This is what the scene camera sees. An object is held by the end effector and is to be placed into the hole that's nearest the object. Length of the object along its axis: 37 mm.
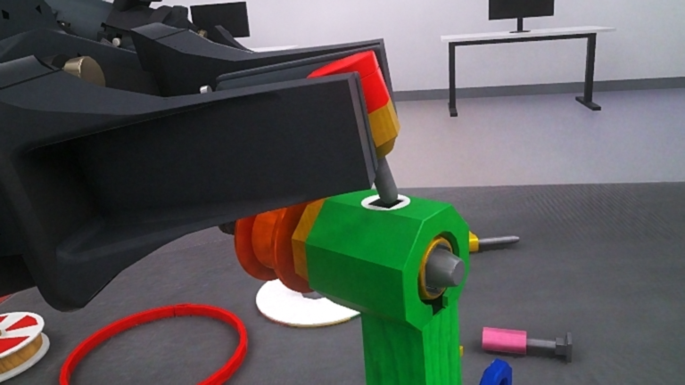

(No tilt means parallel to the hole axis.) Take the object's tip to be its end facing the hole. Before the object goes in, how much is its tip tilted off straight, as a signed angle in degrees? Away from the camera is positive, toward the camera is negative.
+3°
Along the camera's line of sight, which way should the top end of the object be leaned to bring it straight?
Away from the camera
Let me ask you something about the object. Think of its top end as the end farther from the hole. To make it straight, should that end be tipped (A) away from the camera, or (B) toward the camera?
A
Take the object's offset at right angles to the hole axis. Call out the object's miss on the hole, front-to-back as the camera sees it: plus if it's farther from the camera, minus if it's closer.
-4.1 mm
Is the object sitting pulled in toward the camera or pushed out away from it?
Pulled in toward the camera, 4.1 mm.
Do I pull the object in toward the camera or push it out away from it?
Push it out away from the camera, 4.1 mm.
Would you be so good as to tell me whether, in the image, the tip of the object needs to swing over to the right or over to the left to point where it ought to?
It needs to swing 17° over to the left.
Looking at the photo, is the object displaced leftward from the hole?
No
